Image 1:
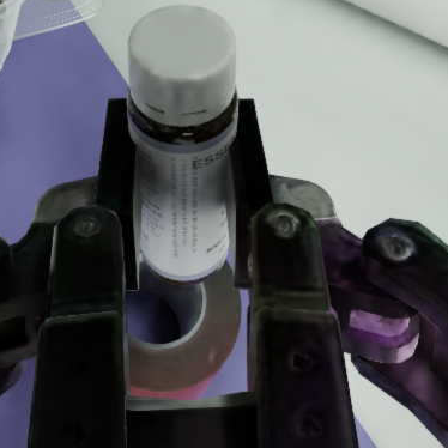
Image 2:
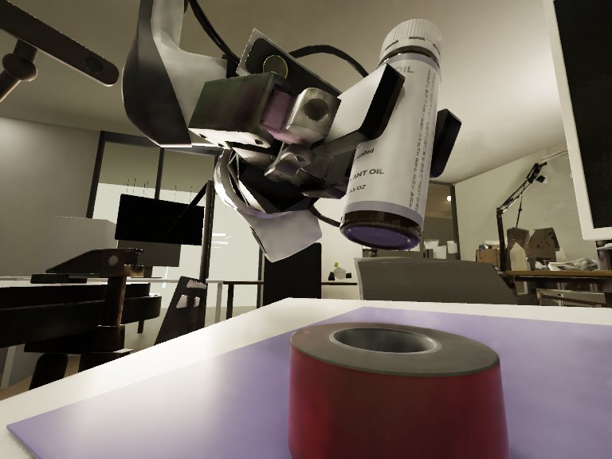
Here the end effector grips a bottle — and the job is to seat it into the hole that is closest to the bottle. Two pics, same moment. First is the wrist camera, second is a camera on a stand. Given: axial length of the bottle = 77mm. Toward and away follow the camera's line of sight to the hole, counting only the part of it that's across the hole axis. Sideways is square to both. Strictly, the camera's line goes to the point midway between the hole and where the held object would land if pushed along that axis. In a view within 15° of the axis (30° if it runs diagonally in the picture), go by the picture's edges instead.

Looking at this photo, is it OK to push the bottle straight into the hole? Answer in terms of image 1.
Not yet. Swing the bottle's upper end 13° right and 6° away from the camera, pivoting on its lower end. Then guide it straight in.
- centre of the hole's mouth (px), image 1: (157, 295)
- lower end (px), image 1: (184, 245)
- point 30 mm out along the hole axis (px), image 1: (183, 242)
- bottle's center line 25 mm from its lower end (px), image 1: (183, 191)
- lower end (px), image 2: (377, 239)
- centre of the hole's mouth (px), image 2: (381, 338)
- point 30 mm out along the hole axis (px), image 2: (377, 232)
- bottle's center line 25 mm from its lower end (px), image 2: (390, 166)
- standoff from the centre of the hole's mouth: 27.7 mm
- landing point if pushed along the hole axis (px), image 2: (380, 339)
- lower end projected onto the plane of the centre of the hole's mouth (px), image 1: (160, 294)
